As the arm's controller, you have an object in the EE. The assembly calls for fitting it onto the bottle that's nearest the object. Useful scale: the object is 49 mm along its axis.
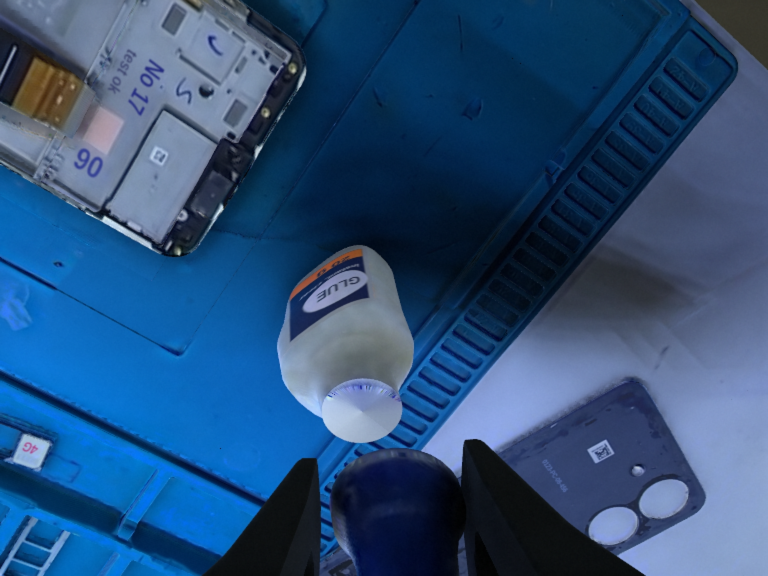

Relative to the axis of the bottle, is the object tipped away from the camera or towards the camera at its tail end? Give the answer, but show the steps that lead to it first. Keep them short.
If it were straight, the object would be seen about 41° from end-on
It's seen about 37° from end-on
Its tail end leans 41 - 37 = 4° towards the camera, so its leading end points away from the camera
Final answer: towards

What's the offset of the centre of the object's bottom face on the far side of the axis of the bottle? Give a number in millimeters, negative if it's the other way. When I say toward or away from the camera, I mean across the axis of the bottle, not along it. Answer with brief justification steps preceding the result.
Leading end at [395, 498], bottle at [361, 412]
Gap along the axis ≈ 32.7 mm
Pushed straight on, it lands at [380, 397]
Its miss has a component of 12.1 px towards the camera
Scale that way ≈ 3.9 px/mm
Offset = 12.1 / 3.9 = 3.1 mm
Final answer: -3.1
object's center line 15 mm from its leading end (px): [405, 561]
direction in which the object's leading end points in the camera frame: [-0.08, -0.33, 0.94]
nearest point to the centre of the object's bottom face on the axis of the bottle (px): [371, 516]
